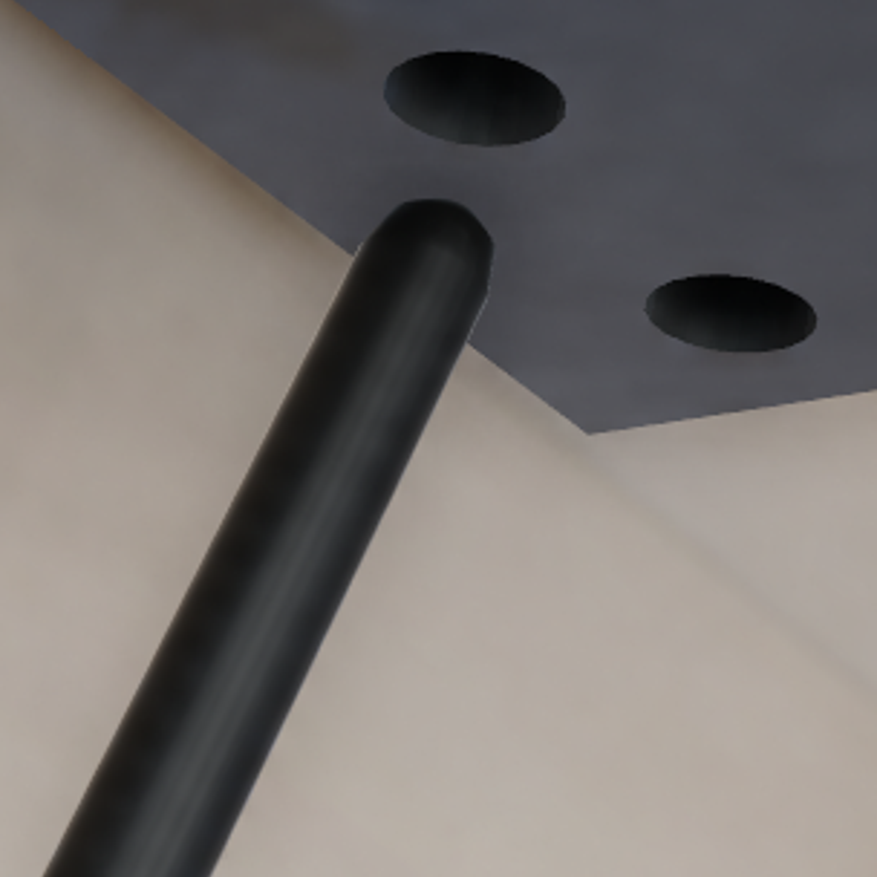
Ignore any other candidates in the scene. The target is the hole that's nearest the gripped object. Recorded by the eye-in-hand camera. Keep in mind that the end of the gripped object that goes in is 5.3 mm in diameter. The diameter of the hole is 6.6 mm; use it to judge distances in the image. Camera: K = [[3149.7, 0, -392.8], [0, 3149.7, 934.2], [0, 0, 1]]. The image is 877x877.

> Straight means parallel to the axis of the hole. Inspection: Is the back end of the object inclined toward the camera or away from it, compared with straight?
The back end is inclined 3.6° away from the camera.

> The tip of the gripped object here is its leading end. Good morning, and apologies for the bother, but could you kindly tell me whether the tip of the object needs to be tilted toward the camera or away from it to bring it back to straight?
Away

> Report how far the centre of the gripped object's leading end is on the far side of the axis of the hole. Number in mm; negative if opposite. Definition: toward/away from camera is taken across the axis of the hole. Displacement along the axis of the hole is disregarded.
-0.1

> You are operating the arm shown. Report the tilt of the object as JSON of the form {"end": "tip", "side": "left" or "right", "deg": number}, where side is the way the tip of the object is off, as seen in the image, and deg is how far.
{"end": "tip", "side": "right", "deg": 12.9}

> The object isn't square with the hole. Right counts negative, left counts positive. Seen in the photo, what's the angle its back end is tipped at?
12.9°

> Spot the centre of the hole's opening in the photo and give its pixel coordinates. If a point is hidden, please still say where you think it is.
[473, 99]

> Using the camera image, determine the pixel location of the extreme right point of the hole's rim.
[565, 113]

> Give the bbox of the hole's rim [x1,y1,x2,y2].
[383, 50, 564, 146]

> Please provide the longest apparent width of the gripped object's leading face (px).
121

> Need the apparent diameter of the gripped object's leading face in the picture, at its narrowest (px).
50

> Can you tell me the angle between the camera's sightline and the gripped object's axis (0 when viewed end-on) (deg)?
66.4

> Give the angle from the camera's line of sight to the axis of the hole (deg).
60.2

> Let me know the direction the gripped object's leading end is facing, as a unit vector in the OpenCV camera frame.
[0.45, -0.89, 0.10]

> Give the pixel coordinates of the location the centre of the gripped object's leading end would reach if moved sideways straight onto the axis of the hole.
[448, 212]

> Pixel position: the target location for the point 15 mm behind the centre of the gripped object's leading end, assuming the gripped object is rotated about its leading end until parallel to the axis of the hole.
[370, 591]

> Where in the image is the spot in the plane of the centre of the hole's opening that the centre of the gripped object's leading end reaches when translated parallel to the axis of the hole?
[477, 98]
